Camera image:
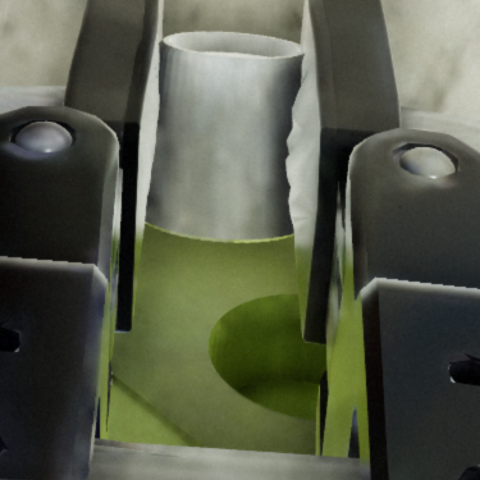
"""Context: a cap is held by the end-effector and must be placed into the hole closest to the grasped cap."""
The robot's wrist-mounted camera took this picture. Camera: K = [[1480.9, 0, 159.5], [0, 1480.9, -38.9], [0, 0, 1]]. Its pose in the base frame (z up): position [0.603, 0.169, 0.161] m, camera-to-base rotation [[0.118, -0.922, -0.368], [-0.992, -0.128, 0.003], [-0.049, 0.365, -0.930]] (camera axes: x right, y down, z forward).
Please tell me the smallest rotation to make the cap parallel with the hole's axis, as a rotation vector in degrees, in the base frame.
[1, -15, -2]
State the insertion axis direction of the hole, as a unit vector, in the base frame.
[-1.00, -0.04, 0.00]
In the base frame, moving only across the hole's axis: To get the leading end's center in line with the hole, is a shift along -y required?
yes
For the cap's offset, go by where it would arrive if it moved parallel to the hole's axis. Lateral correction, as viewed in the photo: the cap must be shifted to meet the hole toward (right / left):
Right
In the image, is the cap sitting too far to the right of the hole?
No
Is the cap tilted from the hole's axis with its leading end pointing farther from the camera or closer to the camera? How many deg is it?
closer, 15°
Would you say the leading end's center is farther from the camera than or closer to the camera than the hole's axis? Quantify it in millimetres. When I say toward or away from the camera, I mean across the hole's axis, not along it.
farther, 9.7 mm
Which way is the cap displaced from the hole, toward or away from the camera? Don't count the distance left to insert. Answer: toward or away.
away
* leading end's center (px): [221, 217]
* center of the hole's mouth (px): [312, 354]
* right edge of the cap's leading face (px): [310, 225]
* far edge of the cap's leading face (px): [227, 194]
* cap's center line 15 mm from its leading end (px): [230, 73]
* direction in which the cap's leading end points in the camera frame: [-0.06, 0.99, 0.12]
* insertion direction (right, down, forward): [-0.08, 0.93, 0.37]
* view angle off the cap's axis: 74°
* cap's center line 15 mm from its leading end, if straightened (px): [234, 86]
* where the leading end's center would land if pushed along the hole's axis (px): [214, 283]
